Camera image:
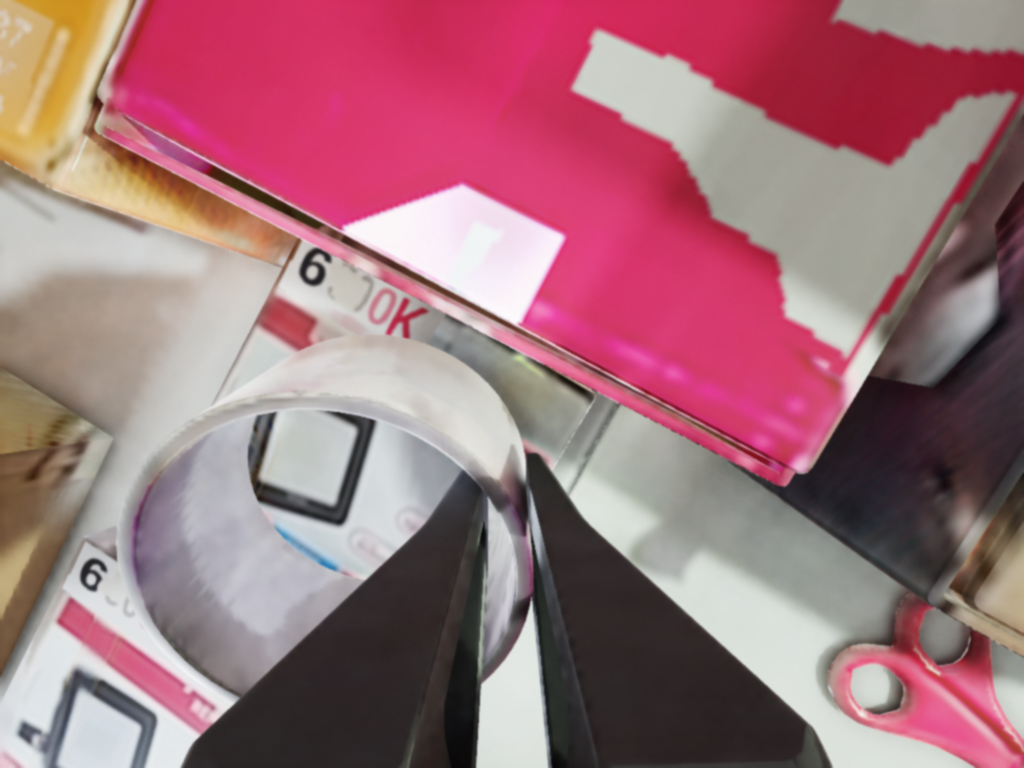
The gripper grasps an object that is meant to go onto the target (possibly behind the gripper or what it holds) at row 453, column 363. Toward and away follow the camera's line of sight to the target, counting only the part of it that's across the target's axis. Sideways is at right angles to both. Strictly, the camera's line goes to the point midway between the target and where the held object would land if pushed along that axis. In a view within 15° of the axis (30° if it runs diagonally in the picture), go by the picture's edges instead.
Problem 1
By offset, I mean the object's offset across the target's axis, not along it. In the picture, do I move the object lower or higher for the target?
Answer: Move it higher in the picture.
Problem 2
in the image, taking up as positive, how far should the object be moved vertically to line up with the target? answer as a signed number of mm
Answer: +7.6 mm
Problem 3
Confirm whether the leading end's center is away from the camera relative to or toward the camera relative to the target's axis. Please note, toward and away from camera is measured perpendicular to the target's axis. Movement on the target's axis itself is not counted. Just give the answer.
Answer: toward
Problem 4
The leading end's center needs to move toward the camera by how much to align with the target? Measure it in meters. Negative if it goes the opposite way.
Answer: -0.0108
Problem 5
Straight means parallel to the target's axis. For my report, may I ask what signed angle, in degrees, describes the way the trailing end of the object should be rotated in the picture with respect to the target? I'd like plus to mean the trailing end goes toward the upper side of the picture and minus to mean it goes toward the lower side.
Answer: +19°
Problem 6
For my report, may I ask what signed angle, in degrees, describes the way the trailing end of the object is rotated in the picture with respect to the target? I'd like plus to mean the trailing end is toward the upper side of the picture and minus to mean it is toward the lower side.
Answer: -19°
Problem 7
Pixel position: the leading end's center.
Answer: (382, 473)
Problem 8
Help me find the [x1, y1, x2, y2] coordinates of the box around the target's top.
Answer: [156, 221, 599, 686]
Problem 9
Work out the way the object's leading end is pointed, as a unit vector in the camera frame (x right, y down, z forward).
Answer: [-0.01, -0.32, 0.95]
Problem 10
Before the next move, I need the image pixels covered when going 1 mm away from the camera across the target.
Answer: 3.0
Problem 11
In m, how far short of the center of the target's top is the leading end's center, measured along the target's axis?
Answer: 0.0166 m
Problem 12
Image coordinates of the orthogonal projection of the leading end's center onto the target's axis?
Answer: (338, 463)
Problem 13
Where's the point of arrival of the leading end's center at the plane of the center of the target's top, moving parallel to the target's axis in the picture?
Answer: (403, 462)
